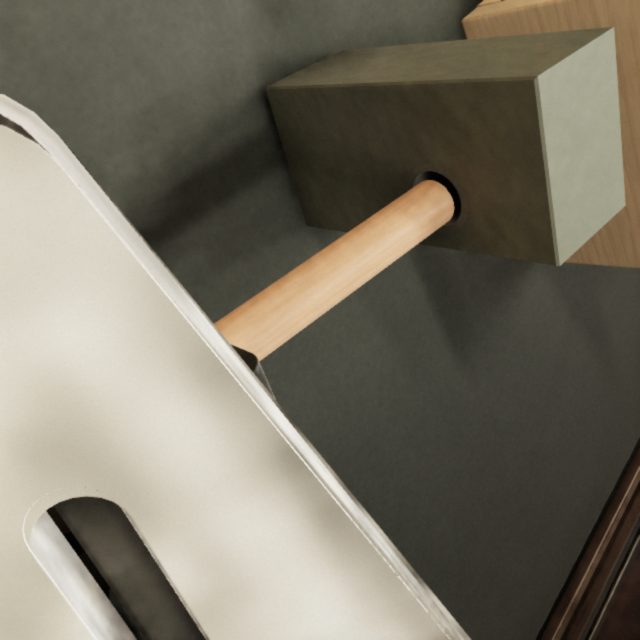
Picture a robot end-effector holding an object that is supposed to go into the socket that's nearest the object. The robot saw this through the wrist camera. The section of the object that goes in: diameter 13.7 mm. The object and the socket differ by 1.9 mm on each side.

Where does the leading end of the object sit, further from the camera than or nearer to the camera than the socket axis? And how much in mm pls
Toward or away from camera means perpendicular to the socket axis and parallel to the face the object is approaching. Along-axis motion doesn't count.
nearer, 2.6 mm
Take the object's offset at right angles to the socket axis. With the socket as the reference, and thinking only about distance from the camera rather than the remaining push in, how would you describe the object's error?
Closer to the camera than the target
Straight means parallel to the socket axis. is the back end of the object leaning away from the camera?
yes
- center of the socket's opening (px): (436, 199)
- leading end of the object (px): (438, 199)
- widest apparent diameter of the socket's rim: 60 px
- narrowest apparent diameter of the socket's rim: 42 px
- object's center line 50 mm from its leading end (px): (314, 287)
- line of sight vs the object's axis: 49.4°
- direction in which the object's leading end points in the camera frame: [0.71, -0.53, 0.47]
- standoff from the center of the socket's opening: 2.0 mm
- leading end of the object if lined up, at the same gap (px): (432, 202)
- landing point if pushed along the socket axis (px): (442, 196)
